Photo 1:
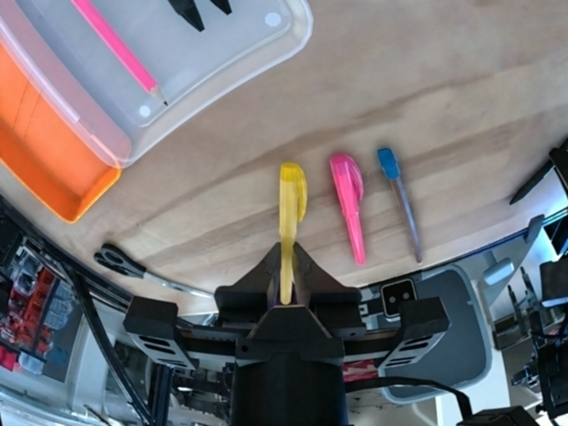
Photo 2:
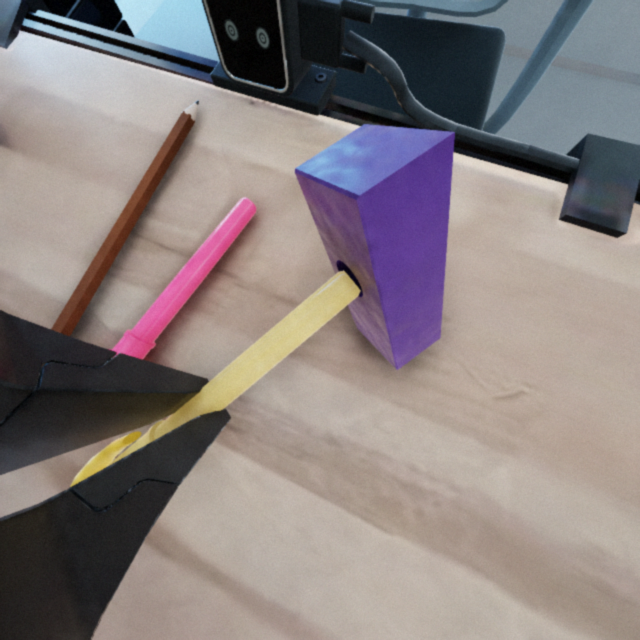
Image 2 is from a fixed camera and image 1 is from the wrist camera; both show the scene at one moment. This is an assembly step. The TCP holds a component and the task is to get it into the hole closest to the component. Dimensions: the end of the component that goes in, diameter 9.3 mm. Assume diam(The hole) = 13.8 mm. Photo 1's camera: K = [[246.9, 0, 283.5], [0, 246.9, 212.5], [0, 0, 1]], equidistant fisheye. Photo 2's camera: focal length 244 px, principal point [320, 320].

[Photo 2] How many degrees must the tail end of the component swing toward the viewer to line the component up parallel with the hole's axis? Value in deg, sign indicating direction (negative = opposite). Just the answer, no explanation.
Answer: 14.3
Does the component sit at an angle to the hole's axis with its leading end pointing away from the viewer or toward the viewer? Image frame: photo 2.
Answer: Toward
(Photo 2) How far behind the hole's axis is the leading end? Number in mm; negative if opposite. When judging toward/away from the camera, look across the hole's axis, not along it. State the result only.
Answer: -6.5
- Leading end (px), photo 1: [285, 301]
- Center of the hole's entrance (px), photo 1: [288, 296]
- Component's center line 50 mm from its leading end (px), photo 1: [286, 264]
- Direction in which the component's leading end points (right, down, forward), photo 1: [-0.02, 0.84, 0.54]
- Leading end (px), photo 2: [352, 280]
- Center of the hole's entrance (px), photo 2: [349, 279]
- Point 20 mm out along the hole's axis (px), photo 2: [297, 315]
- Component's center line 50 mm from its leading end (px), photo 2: [232, 381]
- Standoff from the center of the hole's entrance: 1.4 mm
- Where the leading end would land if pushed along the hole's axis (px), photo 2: [356, 278]
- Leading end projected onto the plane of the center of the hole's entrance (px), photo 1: [285, 301]
